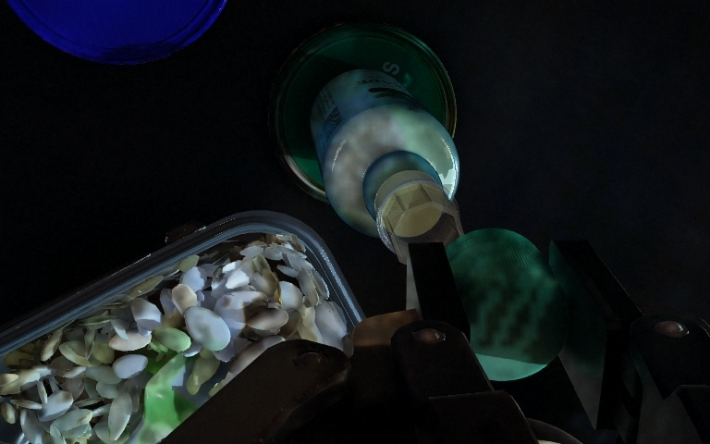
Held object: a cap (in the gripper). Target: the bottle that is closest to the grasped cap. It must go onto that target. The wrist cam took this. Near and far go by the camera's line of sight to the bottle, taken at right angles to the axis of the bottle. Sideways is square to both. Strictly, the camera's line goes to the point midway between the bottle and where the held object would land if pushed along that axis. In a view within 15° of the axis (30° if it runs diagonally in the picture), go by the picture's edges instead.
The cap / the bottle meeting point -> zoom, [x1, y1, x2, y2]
[330, 124, 650, 444]
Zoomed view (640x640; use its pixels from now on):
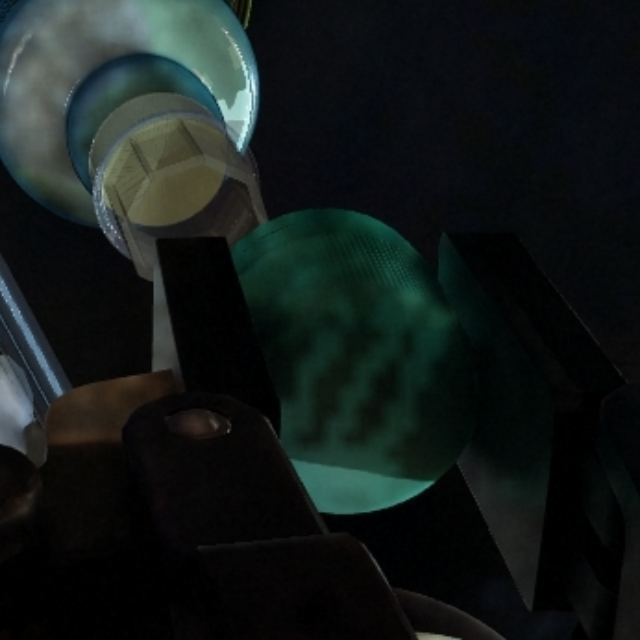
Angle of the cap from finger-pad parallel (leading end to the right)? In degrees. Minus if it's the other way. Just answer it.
0.3
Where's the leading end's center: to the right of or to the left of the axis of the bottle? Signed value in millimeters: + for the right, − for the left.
7
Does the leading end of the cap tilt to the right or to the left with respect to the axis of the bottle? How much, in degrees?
Right, 5.1°
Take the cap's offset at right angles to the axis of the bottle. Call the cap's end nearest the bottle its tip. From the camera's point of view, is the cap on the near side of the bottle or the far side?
The near side.
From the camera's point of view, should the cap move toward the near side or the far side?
Toward the far side.
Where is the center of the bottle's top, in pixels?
(196, 226)
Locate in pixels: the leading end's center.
(316, 314)
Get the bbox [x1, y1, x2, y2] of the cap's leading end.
[202, 207, 431, 416]
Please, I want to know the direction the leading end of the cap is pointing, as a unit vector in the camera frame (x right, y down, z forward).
[-0.03, -0.36, 0.93]
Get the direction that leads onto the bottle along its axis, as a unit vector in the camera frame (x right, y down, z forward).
[-0.11, -0.32, 0.94]
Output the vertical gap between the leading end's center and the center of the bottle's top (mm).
47 mm
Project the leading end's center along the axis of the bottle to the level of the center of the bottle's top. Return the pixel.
(226, 178)
